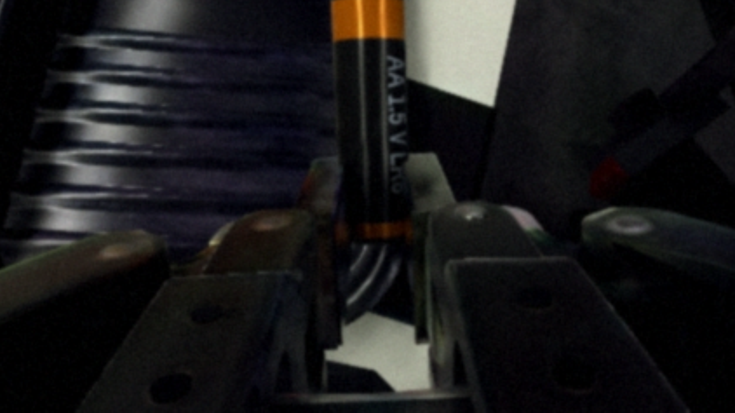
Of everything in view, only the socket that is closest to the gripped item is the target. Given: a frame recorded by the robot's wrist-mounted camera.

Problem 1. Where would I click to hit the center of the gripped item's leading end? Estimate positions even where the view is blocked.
(376, 244)

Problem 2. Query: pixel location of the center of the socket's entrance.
(345, 395)

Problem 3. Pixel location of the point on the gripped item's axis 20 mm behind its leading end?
(374, 145)

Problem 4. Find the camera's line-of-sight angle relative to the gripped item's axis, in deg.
76

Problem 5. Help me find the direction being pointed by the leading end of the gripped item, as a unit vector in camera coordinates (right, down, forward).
[0.02, 1.00, 0.09]

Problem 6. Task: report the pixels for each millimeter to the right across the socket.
4.8

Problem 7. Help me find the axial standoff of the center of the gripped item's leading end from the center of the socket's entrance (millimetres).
32.6

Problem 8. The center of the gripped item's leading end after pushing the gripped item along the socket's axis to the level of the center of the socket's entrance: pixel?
(336, 387)

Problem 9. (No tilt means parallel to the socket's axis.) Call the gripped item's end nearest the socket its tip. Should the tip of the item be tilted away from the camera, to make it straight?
Yes

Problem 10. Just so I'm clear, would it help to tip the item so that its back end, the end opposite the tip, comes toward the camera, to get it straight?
Yes

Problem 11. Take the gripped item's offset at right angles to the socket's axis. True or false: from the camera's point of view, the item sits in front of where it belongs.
False

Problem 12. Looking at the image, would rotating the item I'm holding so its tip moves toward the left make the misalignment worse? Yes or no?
No

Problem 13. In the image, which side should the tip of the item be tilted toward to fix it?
Left
